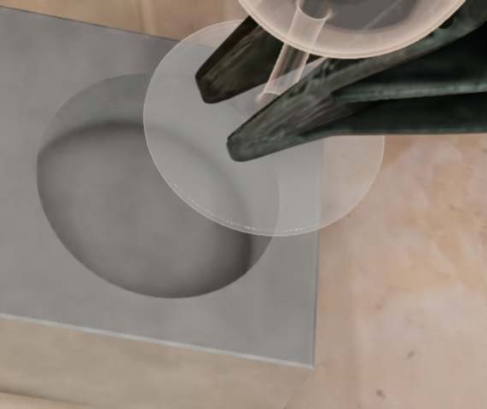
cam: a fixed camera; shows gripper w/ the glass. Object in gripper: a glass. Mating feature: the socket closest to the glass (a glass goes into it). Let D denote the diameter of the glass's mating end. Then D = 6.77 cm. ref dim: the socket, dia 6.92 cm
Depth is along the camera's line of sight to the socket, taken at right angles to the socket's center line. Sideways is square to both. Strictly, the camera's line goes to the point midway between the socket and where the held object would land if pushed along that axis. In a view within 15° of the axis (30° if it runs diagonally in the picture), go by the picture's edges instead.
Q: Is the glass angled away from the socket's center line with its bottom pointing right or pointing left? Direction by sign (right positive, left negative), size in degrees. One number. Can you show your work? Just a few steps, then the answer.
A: Bottom at (263, 128)
50 mm back along its center line: (303, 36)
If it were straight, that would be at (318, 40)
The difference has a component of 15.1 px left
At about 3.83 px/mm, that's 15.1 / 3.83 = 3.9 mm
Its top leans asin(3.9 / 50) = 4° that way, so its bottom points right
Answer: 4

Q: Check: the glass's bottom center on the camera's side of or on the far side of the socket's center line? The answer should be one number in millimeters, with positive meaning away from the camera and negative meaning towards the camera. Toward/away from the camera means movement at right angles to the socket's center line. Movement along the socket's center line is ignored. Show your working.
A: Bottom at (263, 128), socket at (159, 183)
Gap along the axis ≈ 11.6 mm
Pushed straight in, it lands at (252, 146)
Its miss has a component of 79.0 px away from the camera
Scale that way ≈ 3.06 px/mm
Offset = 79.0 / 3.06 = 25.8 mm
Answer: 25.8
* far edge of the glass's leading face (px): (315, 39)
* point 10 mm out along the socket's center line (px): (168, 167)
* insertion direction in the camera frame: [-0.29, 0.43, 0.85]
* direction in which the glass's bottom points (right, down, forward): [-0.21, 0.46, 0.87]
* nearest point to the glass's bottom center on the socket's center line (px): (170, 165)
